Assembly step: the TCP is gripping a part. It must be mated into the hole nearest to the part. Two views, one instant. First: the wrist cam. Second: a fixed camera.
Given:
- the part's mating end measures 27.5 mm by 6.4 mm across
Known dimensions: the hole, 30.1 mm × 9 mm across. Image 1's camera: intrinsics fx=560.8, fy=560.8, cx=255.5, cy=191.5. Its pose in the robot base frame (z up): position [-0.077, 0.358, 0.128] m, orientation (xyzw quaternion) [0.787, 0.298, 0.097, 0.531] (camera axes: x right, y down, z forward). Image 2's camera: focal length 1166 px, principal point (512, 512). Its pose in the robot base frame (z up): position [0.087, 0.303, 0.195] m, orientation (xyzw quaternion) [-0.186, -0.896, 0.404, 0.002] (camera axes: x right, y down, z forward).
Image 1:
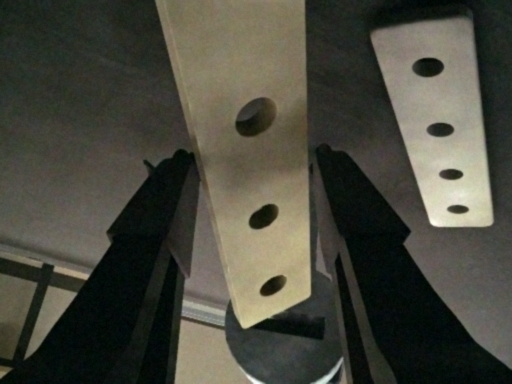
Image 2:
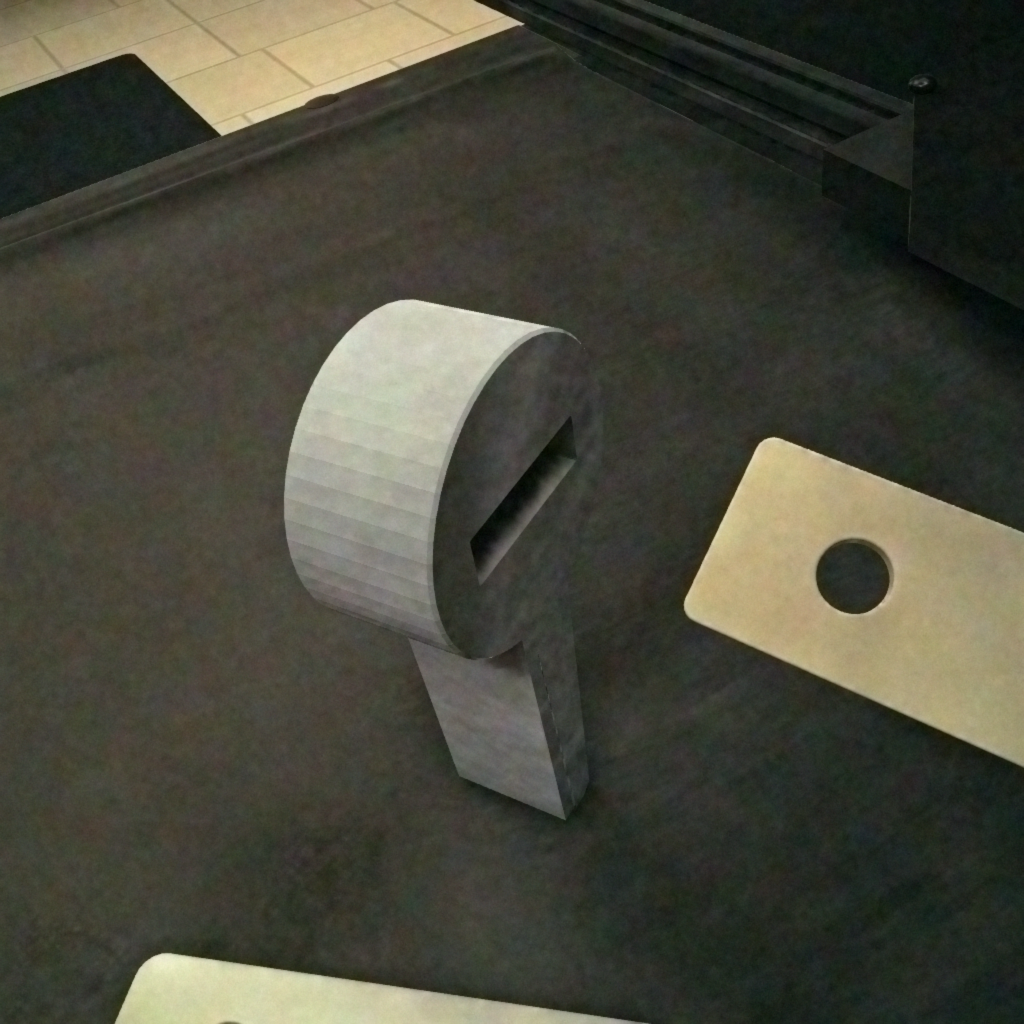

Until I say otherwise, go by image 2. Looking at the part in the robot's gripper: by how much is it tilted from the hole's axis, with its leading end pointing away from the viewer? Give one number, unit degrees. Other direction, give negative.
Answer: -12
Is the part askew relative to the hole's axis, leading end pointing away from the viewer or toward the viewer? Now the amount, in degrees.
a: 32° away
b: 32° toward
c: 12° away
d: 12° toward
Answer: d
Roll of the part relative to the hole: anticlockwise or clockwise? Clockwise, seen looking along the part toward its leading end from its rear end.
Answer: anticlockwise
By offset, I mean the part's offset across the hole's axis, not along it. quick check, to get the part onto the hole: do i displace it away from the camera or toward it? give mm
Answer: toward the camera, 1.4 mm
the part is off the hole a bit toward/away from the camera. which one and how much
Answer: away, 1.4 mm
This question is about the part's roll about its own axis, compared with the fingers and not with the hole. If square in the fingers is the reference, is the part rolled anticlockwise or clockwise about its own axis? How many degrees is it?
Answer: anticlockwise, 26°
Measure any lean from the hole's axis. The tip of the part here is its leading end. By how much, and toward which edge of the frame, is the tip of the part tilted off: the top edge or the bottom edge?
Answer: 8° toward the top edge
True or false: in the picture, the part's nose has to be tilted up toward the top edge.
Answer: False
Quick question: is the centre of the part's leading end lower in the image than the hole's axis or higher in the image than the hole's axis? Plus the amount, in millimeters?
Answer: higher, 3.4 mm
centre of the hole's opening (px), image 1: (287, 322)
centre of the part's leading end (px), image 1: (274, 306)
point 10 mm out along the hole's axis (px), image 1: (286, 316)
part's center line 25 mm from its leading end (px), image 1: (269, 267)
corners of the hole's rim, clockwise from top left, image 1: (252, 305), (326, 317), (323, 340), (248, 327)
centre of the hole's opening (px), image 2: (527, 497)
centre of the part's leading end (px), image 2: (719, 525)
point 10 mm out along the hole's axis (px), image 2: (586, 514)
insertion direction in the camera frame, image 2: [-0.86, -0.25, 0.45]
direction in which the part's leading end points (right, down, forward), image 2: [-0.89, -0.39, 0.24]
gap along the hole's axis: 29.0 mm
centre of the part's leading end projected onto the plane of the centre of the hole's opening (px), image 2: (537, 476)
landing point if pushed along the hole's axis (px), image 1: (278, 324)
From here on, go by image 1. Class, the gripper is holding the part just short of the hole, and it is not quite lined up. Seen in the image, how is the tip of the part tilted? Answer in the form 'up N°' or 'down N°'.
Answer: down 15°
